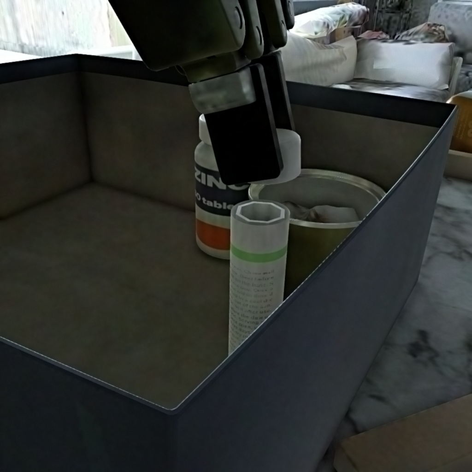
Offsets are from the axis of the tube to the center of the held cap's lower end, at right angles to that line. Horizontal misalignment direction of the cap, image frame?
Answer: right

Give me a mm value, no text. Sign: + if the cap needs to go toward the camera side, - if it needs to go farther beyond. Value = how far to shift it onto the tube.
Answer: 2

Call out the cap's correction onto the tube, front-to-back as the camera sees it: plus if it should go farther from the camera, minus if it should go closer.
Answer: -2 mm

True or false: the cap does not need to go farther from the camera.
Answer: True

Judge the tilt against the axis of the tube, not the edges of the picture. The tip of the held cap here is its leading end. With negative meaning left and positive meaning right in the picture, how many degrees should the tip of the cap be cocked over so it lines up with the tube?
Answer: -5°

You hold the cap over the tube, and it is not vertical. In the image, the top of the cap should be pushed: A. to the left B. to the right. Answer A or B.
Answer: B

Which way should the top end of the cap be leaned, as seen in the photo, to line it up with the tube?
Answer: Right
